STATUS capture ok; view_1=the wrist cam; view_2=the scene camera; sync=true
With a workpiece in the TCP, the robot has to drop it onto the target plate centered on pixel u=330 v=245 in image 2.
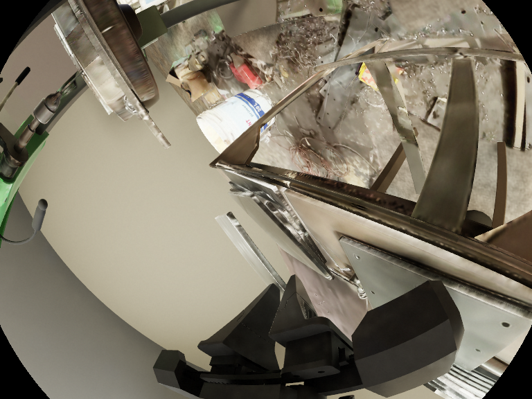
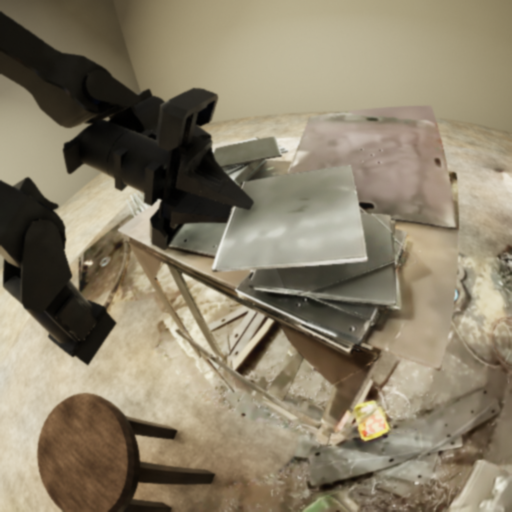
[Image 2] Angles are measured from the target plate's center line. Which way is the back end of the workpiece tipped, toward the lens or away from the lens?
Toward the lens

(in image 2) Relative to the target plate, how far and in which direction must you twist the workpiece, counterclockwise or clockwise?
Twist it 8° clockwise.

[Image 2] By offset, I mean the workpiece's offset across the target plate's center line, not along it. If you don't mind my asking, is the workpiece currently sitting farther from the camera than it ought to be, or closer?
farther

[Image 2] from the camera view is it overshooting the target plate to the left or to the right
to the left

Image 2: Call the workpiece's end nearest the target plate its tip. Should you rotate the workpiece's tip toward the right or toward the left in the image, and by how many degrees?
Toward the left, 6°

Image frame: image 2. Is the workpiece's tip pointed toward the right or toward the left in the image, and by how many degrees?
Toward the right, 6°
